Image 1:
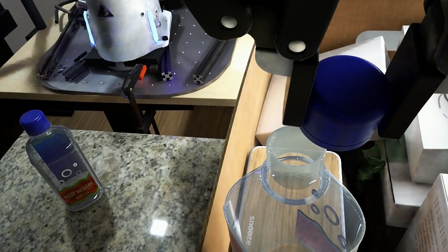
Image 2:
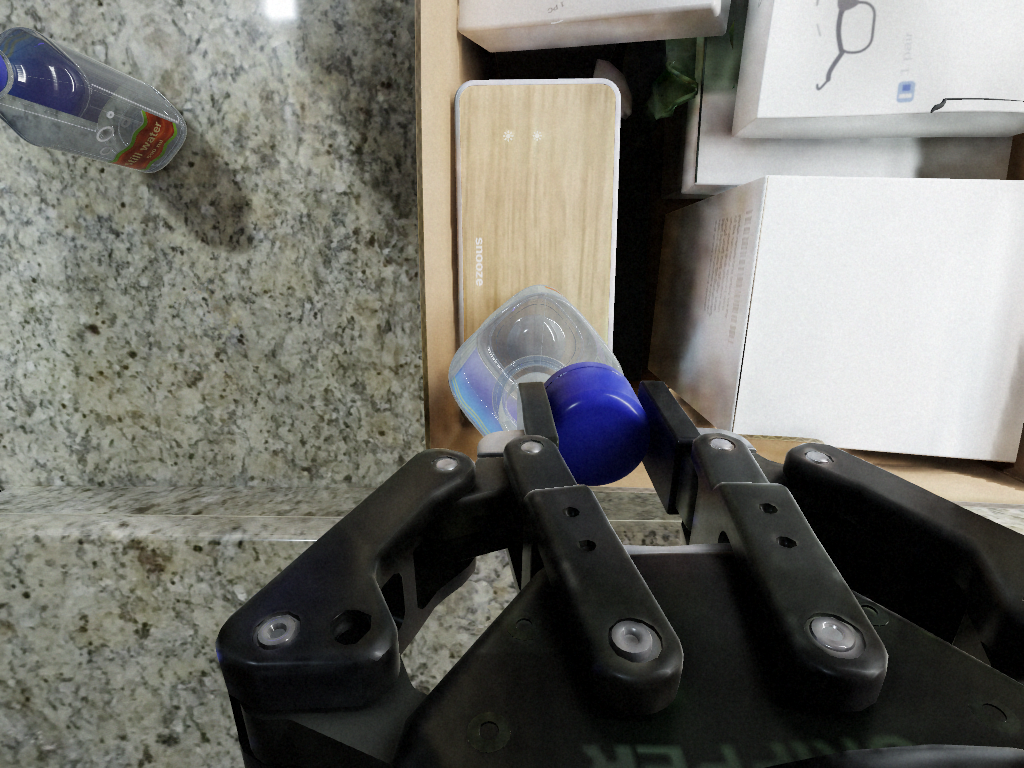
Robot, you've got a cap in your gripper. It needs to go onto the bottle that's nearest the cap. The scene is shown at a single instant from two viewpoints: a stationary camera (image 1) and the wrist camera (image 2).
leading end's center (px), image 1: (334, 117)
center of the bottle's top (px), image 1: (296, 145)
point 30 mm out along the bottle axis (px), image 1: (299, 90)
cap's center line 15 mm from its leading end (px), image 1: (344, 95)
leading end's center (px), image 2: (584, 407)
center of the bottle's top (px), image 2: (536, 413)
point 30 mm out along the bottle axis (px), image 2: (537, 440)
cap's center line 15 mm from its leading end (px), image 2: (593, 431)
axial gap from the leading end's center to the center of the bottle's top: 1.25 cm
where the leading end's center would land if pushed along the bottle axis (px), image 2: (581, 398)
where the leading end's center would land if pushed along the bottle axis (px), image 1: (331, 138)
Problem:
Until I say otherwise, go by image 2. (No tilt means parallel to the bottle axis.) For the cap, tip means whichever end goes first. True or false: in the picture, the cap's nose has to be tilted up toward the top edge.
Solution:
False
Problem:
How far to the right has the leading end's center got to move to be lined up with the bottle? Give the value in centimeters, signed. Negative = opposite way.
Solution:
-1.45
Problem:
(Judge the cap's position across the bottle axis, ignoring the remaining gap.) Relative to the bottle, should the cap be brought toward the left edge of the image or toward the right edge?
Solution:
It should be brought toward the left edge.
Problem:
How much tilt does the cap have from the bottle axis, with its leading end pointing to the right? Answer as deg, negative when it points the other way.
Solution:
-5
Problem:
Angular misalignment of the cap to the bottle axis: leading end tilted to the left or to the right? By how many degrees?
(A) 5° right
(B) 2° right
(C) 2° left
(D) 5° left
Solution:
D
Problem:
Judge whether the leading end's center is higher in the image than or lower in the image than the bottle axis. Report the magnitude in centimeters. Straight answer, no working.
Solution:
0.53 cm higher
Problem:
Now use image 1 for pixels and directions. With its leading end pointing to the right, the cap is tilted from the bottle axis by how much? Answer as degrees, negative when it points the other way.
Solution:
-6
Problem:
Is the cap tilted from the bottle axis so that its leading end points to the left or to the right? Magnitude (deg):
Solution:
6° left
